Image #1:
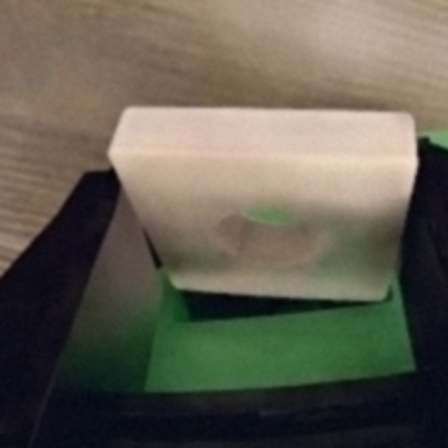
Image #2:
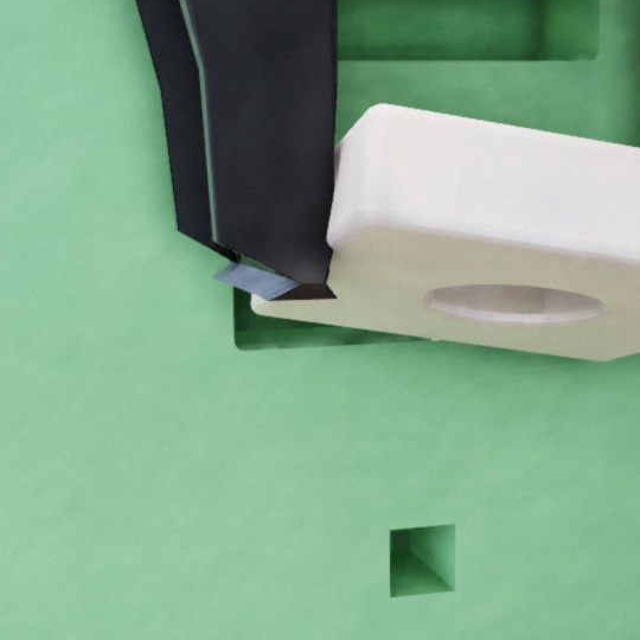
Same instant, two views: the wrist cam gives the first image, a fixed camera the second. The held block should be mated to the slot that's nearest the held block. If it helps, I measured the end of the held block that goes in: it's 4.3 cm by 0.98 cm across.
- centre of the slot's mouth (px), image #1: x=281, y=292
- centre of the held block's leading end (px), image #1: x=279, y=277
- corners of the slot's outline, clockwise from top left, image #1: x=176, y=280, x=382, y=259, x=394, y=300, x=172, y=323
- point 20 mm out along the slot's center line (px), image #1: x=272, y=221
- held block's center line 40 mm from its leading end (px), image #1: x=259, y=150
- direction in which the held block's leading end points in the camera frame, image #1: [0.11, 0.66, 0.74]
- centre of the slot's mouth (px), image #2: x=421, y=291
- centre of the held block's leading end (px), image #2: x=434, y=298
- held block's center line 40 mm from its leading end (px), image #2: x=605, y=213
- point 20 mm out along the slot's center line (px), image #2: x=489, y=310
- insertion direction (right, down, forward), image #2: [-0.23, -0.10, 0.97]
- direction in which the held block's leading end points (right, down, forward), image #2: [-0.22, 0.17, 0.96]
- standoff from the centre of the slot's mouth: 4 mm
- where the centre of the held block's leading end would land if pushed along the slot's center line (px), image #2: x=421, y=294
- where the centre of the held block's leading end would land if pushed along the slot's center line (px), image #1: x=281, y=291
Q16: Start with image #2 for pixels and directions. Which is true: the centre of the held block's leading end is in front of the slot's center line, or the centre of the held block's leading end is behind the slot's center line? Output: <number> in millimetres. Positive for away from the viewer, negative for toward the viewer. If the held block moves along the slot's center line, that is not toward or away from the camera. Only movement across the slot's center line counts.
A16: 0
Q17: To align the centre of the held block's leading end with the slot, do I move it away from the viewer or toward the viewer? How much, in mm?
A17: 0 mm
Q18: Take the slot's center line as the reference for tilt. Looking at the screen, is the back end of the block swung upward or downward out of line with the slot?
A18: upward
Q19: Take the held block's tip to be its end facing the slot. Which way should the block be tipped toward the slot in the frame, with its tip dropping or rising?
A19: rising
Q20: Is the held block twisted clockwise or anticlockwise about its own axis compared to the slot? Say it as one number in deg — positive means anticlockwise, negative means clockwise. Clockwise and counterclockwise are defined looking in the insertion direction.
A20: -10
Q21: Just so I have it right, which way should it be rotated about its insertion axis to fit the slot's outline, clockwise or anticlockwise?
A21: Anticlockwise
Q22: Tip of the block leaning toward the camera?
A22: No
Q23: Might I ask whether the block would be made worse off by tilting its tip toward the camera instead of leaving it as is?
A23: No
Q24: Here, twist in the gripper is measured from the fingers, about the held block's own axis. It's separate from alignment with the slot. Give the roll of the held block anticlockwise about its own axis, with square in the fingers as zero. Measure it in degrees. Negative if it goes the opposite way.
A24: -10
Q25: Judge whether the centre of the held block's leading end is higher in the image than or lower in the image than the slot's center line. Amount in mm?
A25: 0 mm
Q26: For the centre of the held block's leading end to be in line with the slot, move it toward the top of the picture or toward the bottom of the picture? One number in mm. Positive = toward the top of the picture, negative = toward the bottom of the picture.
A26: 0
